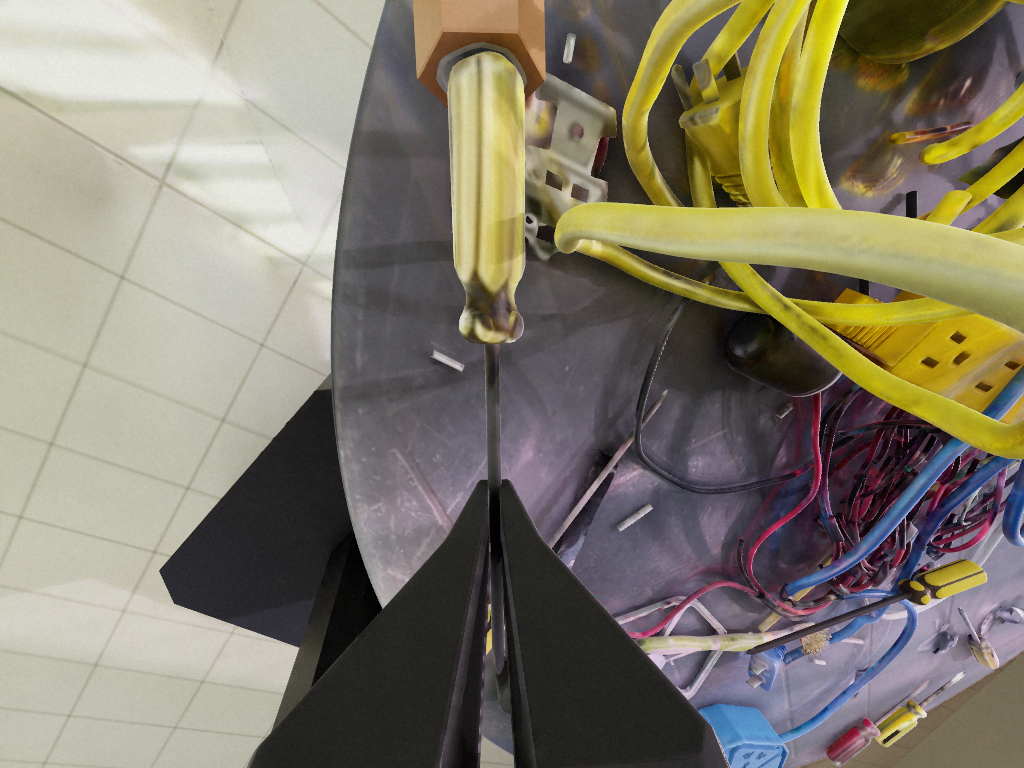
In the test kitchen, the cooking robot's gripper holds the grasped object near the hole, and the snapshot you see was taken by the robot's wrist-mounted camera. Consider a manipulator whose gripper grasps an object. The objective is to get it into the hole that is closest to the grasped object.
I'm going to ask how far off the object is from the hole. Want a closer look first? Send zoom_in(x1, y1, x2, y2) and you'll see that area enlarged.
zoom_in(250, 0, 740, 490)
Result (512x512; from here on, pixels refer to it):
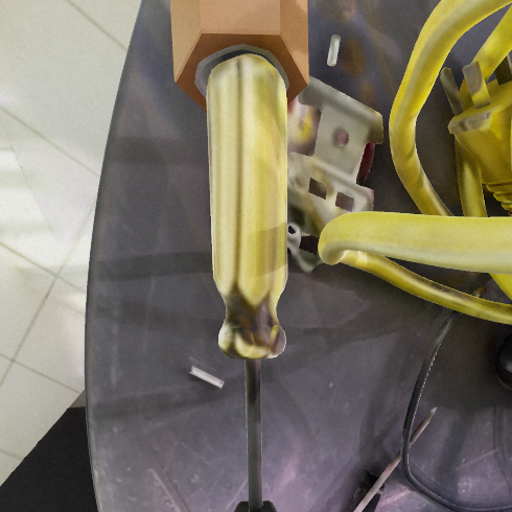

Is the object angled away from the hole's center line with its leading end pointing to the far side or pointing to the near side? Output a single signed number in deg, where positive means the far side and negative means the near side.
-4

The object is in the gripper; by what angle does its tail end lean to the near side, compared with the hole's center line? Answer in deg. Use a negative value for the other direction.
-4

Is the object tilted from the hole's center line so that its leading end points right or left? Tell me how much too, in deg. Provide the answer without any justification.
Right, 1°

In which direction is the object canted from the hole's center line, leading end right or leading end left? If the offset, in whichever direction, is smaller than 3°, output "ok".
ok

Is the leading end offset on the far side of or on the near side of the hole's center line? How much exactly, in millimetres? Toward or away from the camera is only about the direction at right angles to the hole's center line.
Near side, 5.0 mm

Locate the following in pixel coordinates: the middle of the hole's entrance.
(242, 84)

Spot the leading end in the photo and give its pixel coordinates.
(246, 69)

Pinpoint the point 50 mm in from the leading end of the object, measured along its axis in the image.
(251, 297)

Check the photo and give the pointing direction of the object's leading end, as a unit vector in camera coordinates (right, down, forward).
[-0.01, -0.98, -0.18]

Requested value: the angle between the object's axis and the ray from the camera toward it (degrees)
58°

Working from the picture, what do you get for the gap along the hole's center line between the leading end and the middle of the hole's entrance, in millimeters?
0.2 mm

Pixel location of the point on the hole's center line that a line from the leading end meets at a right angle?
(242, 85)

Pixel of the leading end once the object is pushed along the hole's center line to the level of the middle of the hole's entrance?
(246, 67)
